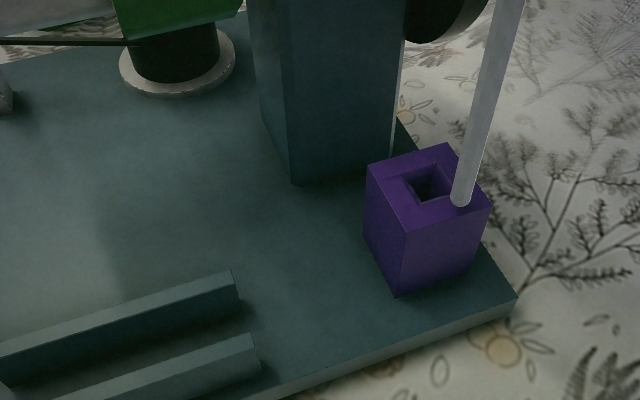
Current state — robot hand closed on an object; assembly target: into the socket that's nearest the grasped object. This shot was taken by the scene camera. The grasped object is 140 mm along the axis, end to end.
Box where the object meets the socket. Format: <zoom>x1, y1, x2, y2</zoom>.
<zoom>350, 120, 560, 330</zoom>
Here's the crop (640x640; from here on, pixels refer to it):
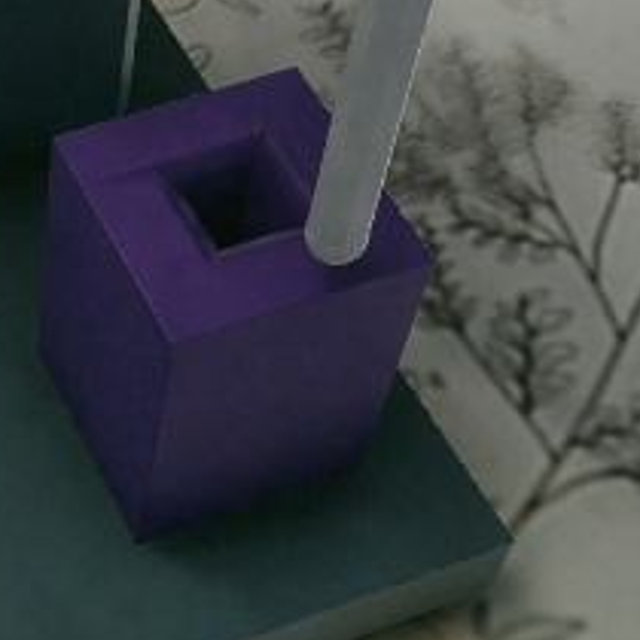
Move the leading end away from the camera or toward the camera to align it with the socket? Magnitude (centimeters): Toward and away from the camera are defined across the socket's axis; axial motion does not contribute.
Away, 0.7 cm
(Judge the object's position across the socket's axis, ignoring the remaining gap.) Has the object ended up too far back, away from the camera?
No
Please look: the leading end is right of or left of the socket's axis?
Right
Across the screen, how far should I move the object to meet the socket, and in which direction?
9 mm to the left
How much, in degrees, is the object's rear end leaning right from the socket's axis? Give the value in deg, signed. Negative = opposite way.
-1
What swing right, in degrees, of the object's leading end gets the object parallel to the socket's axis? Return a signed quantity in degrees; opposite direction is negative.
-1
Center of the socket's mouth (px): x=238, y=195
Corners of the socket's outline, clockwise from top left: x=156, y=168, x=264, y=136, x=323, y=222, x=210, y=257
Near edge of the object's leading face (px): x=327, y=273
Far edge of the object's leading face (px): x=336, y=232
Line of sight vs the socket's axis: 41°
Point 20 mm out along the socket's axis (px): x=270, y=37
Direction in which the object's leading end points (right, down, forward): [0.03, 0.63, 0.77]
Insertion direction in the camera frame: [0.02, 0.63, 0.78]
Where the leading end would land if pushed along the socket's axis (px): x=326, y=272
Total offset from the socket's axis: 1.1 cm
